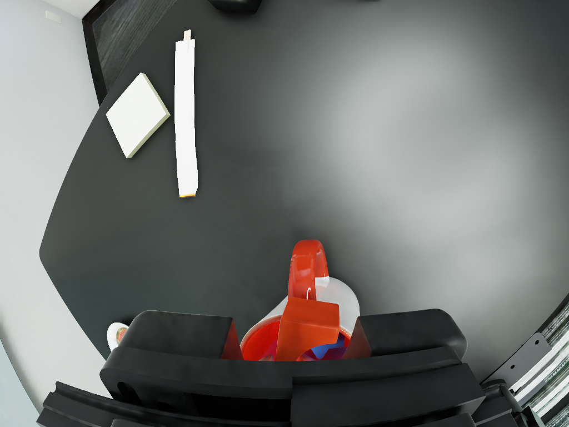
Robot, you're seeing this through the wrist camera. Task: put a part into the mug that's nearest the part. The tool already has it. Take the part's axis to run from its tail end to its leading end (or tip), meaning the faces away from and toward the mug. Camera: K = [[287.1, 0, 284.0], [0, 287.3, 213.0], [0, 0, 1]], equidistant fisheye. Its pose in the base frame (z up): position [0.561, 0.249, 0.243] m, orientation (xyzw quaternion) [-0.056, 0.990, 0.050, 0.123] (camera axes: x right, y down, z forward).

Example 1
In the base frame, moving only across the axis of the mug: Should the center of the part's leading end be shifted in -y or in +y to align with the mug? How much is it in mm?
+y, 26.8 mm
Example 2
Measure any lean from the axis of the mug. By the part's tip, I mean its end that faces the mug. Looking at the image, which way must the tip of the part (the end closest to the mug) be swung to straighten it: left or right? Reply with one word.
right
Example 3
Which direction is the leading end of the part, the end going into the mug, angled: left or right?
left
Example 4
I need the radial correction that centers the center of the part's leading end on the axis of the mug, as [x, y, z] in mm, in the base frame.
[0.7, 26.8, 0.0]
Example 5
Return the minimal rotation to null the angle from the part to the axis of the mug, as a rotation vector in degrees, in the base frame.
[1, 5, 0]
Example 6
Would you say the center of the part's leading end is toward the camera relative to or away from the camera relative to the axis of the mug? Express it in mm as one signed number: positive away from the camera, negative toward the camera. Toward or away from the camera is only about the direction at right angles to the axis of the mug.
-26.6
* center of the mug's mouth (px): (301, 373)
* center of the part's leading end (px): (306, 342)
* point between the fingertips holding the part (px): (285, 360)
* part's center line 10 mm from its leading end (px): (305, 351)
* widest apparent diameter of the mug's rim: 125 px
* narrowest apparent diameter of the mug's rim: 96 px
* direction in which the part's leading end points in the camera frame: [0.17, -0.11, 0.98]
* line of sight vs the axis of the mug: 38.3 degrees
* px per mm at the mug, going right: 1.5
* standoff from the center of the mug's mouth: 2.0 mm
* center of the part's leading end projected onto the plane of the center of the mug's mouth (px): (307, 341)
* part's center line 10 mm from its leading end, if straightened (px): (303, 351)
